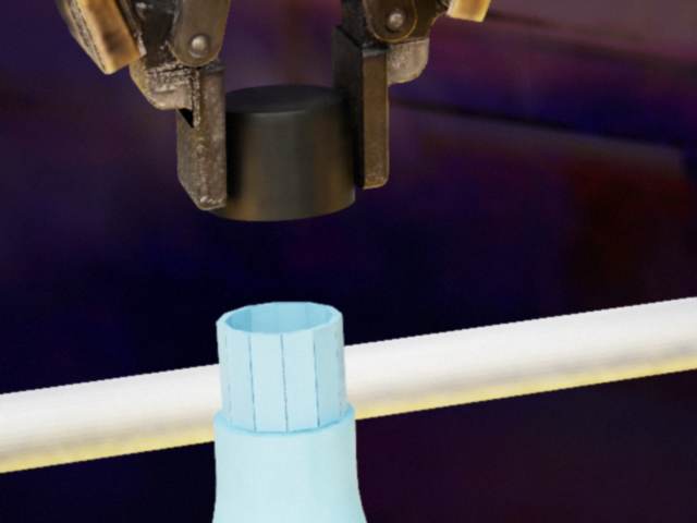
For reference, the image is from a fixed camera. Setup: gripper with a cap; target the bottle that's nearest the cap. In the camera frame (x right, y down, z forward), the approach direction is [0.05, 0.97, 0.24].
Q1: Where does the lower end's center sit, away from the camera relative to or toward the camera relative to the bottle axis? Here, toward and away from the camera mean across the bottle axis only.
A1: Away

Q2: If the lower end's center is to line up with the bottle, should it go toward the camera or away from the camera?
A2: Toward
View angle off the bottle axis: 75°
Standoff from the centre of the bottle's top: 28.8 mm

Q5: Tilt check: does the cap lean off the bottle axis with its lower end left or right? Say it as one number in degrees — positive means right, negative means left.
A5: 1
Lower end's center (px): (281, 203)

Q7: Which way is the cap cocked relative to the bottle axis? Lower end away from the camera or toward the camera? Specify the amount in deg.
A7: 0°
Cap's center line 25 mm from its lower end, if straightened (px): (275, 106)
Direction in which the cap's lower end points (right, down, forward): [0.06, 0.97, 0.25]
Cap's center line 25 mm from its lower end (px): (274, 106)

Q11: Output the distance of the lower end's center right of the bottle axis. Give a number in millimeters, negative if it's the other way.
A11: 2.3

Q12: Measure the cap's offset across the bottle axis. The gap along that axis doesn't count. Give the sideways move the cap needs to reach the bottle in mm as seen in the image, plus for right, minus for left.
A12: -2.3 mm
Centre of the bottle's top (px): (279, 317)
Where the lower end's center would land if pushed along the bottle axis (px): (288, 313)
